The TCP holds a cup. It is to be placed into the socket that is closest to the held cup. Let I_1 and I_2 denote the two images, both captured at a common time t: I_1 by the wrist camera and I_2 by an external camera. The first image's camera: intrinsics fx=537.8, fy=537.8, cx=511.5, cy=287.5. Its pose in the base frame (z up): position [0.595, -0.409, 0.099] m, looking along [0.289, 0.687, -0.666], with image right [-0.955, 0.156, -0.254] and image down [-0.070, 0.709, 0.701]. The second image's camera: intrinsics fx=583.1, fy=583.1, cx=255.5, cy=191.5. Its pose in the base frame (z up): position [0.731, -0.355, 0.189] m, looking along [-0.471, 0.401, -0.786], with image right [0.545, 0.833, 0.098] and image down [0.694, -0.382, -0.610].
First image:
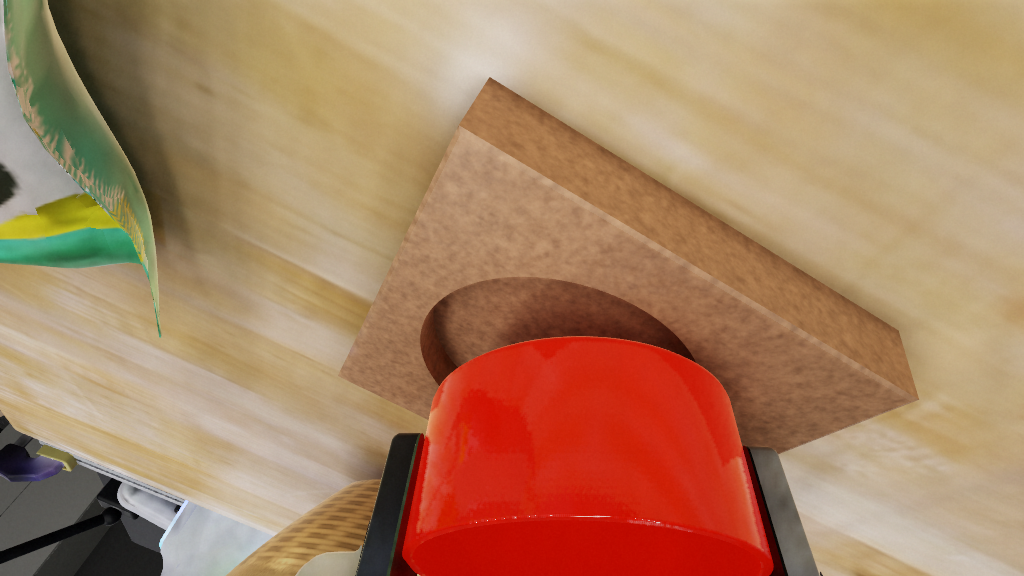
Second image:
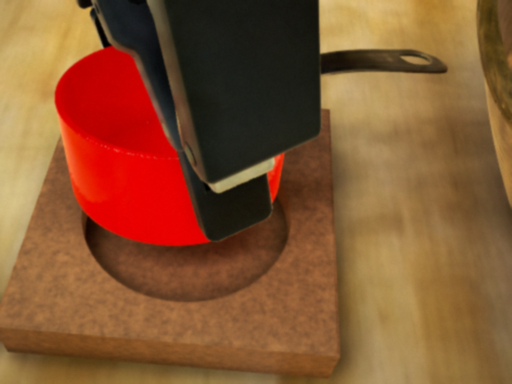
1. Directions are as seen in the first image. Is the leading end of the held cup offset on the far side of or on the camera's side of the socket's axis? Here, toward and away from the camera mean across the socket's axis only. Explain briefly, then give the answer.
The first image: leading end at [576, 414], socket at [553, 379]
The second image: leading end at [177, 176], socket at [188, 208]
Let g be the gap along the axis, d the offset away from the first image's camera, and s the offset to the right in the first image
s ≈ 7.7 mm
In the first image it looks 6.8 mm out along the axis: 0.83 g + 0.56 d - 0.02 s = 6.8
In the second image it looks -3.9 mm across the axis (right is positive): 0.95 d - 0.3 s = -3.9
Solving: g = 9.5 mm, d = -1.7 mm
Final answer: camera's side
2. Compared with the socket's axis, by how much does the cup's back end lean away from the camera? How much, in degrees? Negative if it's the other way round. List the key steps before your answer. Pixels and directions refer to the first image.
If it were straight, the cup would be seen about 59° from end-on
It's seen about 63° from end-on
Its back end leans 63 - 59 = 4° away from the camera, so its leading end points towards the camera
Final answer: +4
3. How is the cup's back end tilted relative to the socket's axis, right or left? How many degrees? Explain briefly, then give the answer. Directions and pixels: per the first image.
Leading end at [576, 414]
30 mm back along its center line: [580, 546]
If it were straight, that would be at [551, 538]
The difference has a component of 30.1 px right
At about 4.9 px/mm, that's 30.1 / 4.9 = 6.1 mm
Its back end leans asin(6.1 / 30) = 12° that way, so its leading end points left
Final answer: right, 12°
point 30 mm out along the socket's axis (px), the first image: [526, 488]
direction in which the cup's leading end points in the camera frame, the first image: [0.05, -0.77, 0.64]
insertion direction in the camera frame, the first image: [0.25, -0.70, 0.67]
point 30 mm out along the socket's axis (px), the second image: [189, 152]
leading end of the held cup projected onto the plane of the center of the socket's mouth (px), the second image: [178, 193]
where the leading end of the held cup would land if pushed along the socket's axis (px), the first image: [583, 383]
